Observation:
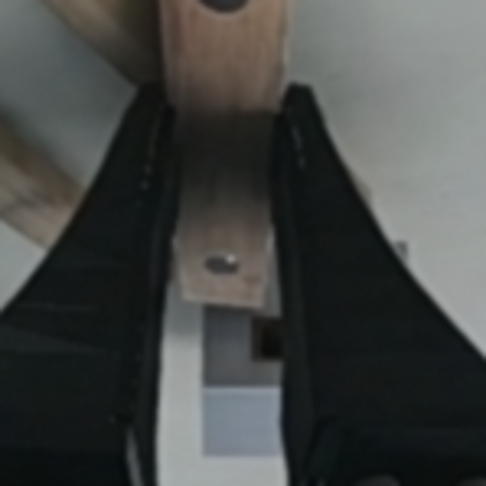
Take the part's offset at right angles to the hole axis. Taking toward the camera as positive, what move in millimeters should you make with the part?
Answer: 6.5 mm

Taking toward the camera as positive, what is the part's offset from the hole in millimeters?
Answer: -6.5 mm

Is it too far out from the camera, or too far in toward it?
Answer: Too far out from the camera, 6.5 mm.

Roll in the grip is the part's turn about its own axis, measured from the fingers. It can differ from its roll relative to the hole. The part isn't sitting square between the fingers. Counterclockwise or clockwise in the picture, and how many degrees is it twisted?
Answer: Clockwise, 7°

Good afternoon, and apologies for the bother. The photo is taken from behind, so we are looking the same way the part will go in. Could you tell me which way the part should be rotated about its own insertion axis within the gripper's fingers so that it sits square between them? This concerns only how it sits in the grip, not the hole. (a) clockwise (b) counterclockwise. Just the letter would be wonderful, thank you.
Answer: b

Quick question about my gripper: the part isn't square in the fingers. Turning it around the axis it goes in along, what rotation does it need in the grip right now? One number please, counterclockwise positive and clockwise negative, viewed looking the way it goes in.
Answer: 7°

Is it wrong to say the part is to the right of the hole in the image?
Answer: Yes

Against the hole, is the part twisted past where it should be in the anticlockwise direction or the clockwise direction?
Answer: clockwise
